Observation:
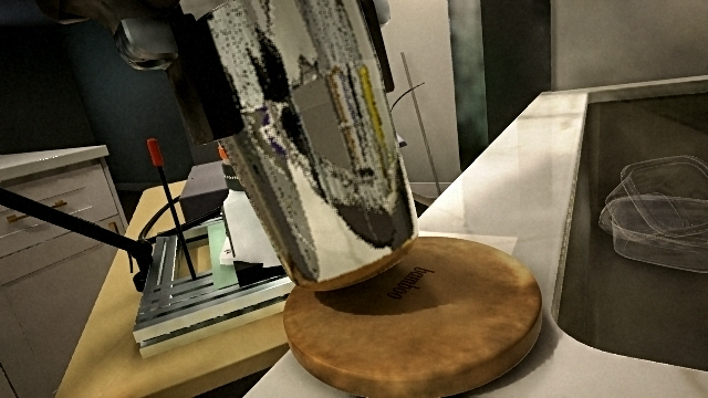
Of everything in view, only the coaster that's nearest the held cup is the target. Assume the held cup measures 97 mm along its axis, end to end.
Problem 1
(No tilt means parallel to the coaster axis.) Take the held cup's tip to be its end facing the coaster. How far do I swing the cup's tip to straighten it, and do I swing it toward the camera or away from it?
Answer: 9.3°, away from the camera

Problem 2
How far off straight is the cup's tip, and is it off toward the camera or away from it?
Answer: 9.3°, toward the camera

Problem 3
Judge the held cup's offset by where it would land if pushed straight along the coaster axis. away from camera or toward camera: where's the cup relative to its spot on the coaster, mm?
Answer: away from camera, 6 mm

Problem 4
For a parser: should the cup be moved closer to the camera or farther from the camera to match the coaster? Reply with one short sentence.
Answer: It should be moved closer to the camera.

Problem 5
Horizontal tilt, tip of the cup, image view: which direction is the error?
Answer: Right

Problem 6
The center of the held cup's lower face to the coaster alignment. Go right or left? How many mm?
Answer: Right, 17 mm

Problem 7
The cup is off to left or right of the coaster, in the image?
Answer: Left

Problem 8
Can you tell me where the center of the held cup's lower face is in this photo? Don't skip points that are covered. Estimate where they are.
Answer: (359, 265)

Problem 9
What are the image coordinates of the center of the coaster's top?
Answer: (404, 285)

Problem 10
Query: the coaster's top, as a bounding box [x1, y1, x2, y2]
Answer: [282, 234, 541, 377]

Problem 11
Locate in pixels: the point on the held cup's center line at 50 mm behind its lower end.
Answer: (314, 149)

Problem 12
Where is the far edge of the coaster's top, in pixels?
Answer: (392, 237)

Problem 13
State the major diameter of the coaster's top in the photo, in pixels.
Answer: 259 px

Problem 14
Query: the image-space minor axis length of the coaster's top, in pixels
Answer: 140 px

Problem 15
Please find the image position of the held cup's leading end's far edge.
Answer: (361, 249)

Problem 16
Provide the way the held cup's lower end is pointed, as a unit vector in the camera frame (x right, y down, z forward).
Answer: [0.36, 0.93, 0.13]

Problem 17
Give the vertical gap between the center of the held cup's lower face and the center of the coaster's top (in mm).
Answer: 8 mm

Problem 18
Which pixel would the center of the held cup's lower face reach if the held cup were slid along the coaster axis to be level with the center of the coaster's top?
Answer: (362, 283)
